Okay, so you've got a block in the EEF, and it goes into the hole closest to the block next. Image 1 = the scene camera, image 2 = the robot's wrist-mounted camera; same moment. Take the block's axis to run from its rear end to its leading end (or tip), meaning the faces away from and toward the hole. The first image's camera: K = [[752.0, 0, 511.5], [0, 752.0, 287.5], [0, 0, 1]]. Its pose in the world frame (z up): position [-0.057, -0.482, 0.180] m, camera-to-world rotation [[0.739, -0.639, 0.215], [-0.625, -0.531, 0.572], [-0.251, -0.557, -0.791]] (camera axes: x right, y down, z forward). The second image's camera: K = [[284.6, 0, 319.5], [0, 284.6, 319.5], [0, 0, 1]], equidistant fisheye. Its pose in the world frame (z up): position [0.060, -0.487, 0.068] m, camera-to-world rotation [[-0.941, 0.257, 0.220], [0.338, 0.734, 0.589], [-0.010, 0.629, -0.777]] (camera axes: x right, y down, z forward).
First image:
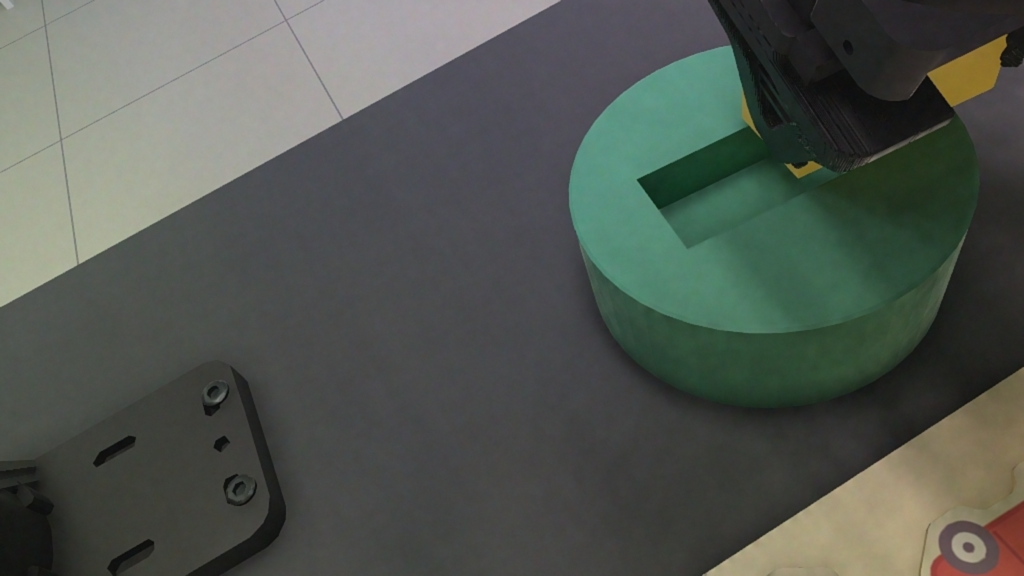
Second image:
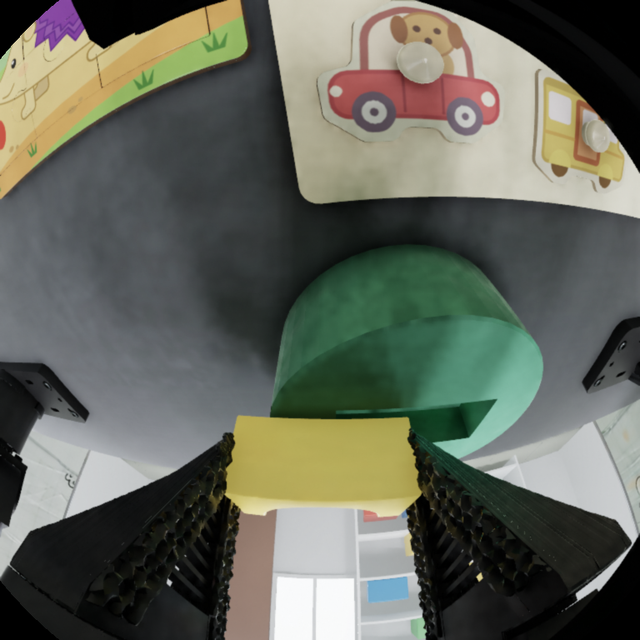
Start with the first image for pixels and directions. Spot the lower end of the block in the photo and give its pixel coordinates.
(862,105)

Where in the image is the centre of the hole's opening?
(758,166)

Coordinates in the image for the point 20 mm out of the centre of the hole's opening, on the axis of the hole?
(758,112)

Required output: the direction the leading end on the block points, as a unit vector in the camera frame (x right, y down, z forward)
[0.24, 0.56, 0.79]

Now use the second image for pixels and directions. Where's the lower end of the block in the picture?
(322,436)

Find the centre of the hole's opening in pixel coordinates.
(414,428)

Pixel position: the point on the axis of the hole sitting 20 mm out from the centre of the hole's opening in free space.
(424,477)

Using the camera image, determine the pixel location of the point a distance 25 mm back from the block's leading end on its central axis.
(321,501)

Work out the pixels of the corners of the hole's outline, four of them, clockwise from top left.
(336,410), (497,398), (469,437), (334,448)

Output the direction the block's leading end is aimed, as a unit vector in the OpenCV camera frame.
[0.02, -0.63, 0.78]

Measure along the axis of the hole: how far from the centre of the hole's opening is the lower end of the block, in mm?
0.5 mm

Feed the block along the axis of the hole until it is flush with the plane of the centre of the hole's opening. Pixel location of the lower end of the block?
(322,435)

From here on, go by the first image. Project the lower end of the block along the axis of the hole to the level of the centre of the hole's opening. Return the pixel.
(862,106)

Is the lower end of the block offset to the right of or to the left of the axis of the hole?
Right

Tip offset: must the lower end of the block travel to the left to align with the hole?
Yes

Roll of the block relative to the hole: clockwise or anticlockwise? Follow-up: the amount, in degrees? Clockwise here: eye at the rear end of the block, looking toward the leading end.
Clockwise, 1 degree

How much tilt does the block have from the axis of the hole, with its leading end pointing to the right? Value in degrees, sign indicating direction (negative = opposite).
0

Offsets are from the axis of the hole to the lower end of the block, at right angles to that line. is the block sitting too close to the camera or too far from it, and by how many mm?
too far from the camera, 22.9 mm

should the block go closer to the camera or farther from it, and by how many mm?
closer to the camera, 22.9 mm

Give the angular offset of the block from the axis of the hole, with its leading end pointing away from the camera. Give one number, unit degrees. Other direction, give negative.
0
